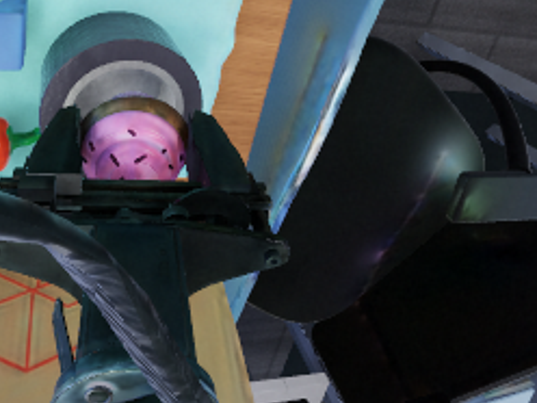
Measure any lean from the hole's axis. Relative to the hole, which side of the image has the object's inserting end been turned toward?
Right
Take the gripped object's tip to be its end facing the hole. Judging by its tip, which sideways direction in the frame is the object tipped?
Right
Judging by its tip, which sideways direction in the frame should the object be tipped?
Left
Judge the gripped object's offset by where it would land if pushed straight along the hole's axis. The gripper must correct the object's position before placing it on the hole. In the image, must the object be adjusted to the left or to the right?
To the left
